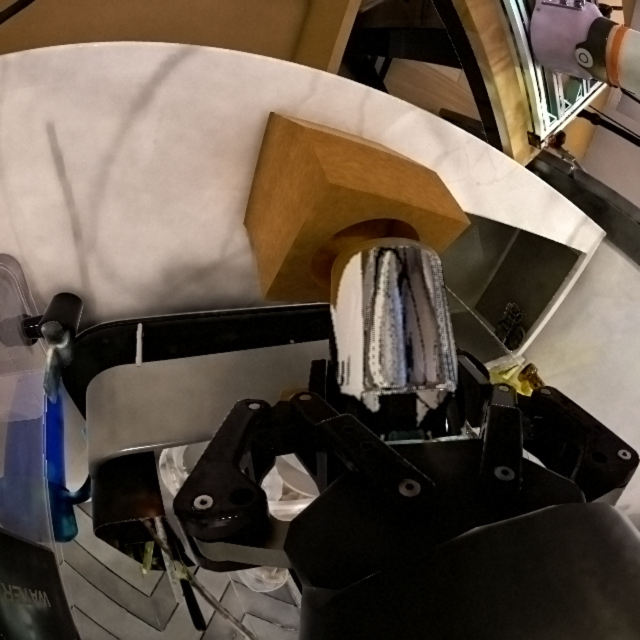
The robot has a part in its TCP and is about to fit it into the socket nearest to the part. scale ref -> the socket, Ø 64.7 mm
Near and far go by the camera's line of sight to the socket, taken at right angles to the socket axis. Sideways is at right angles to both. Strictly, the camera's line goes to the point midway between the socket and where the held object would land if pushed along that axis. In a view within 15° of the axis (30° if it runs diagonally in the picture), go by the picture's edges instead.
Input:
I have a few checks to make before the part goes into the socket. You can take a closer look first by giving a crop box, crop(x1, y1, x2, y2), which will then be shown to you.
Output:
crop(200, 100, 590, 490)
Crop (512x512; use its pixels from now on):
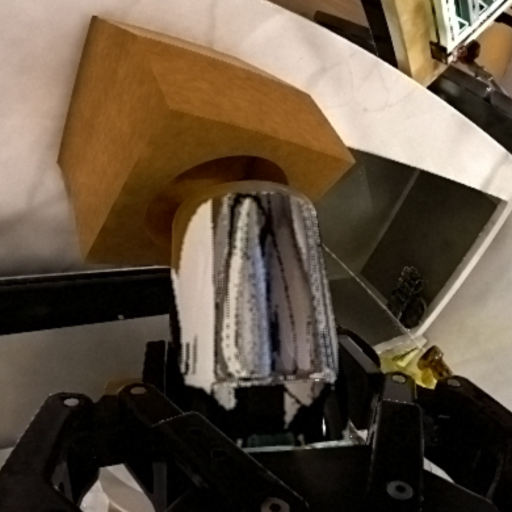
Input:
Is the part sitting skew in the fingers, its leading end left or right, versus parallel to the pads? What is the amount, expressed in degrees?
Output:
0 degrees
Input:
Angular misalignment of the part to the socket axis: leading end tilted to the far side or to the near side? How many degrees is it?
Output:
7 degrees to the near side
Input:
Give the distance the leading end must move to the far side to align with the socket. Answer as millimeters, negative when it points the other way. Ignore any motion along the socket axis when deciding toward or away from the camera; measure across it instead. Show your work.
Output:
Leading end at (243, 210), socket at (218, 209)
Gap along the axis ≈ 8.4 mm
Pushed straight in, it lands at (236, 194)
Its miss has a component of 7.0 px to the near side
Scale that way ≈ 1.33 px/mm
Offset = 7.0 / 1.33 = 5.3 mm
=> +5.3
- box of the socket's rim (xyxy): [144, 155, 288, 251]
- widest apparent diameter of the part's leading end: 132 px
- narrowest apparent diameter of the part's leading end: 57 px
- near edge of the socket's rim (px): (197, 165)
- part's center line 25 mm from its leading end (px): (248, 269)
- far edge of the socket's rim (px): (233, 242)
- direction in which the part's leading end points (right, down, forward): [-0.01, -0.97, 0.26]
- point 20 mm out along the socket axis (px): (233, 247)
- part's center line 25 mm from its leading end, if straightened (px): (265, 262)
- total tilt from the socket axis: 18 degrees
